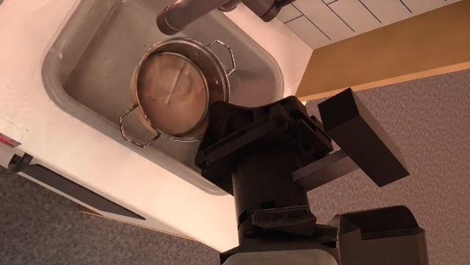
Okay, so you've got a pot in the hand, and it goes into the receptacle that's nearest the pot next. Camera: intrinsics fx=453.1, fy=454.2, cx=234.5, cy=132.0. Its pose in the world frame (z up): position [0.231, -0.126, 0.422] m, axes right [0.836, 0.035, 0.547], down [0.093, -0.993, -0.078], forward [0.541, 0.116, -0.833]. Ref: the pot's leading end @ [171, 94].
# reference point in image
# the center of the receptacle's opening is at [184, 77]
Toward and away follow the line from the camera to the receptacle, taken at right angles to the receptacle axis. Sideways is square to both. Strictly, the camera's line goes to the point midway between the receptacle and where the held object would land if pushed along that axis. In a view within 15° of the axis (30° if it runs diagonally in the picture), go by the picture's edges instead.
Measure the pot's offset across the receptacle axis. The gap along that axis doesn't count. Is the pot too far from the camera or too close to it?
Too close to the camera, by 26.0 mm.
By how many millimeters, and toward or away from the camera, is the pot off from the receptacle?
26.0 mm toward the camera.
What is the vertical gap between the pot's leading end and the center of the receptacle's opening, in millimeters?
8.4
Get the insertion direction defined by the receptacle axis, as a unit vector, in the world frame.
[0.00, 0.00, -1.00]
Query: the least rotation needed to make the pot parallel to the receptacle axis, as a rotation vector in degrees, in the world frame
[0, 0, 0]
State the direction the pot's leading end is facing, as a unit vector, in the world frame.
[0.00, -0.01, -1.00]
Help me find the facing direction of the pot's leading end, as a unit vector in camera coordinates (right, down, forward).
[-0.55, 0.08, 0.83]
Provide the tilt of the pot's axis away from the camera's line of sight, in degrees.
27
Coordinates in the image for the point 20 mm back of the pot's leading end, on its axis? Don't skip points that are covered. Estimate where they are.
[180, 91]
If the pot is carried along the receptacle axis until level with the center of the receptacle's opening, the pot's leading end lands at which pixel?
[167, 95]
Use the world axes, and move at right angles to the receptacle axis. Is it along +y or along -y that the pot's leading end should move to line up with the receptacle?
+y
